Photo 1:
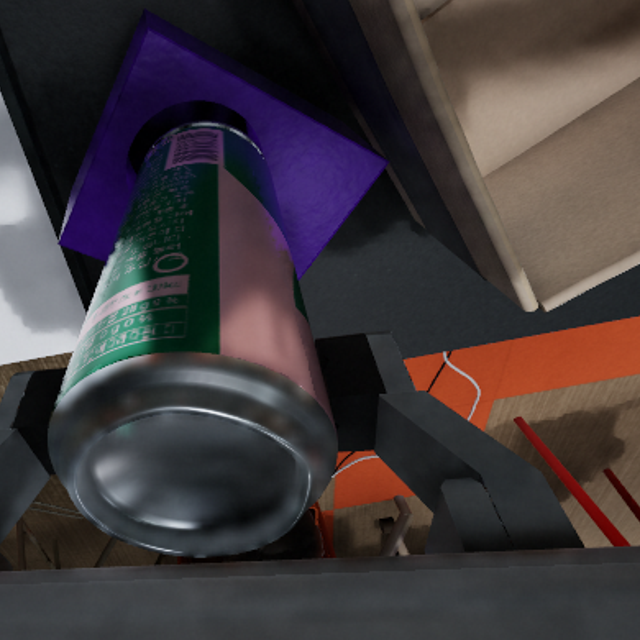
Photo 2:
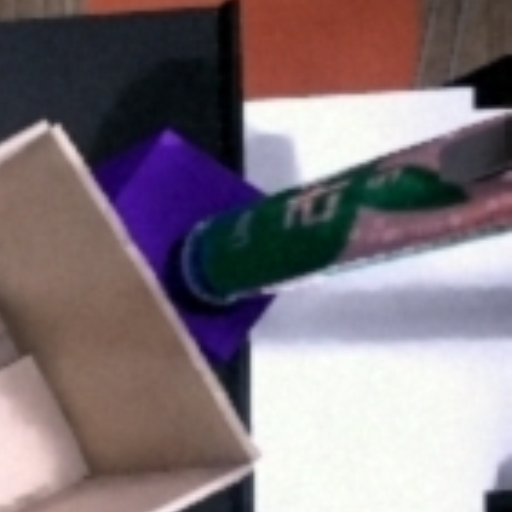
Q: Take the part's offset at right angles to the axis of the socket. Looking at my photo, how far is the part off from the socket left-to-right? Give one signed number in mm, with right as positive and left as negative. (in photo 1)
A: +1.9 mm
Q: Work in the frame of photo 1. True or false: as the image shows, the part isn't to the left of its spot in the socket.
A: True
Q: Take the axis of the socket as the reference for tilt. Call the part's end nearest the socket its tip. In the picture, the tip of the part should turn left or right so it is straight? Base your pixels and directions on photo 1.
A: left
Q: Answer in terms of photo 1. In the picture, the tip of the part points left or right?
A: right
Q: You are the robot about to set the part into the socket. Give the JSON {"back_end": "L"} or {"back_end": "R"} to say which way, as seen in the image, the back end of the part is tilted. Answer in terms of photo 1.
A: {"back_end": "L"}
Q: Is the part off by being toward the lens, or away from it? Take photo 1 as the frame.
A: Away from the lens, 4.4 mm.
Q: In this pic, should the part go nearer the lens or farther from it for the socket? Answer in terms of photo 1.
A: Nearer
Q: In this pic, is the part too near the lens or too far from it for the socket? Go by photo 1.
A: Too far
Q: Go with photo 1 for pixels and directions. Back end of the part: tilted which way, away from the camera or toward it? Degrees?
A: Toward the camera, 3°
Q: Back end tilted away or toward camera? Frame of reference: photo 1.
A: toward
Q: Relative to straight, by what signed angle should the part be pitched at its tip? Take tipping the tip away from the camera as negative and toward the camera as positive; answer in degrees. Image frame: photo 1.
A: +3°
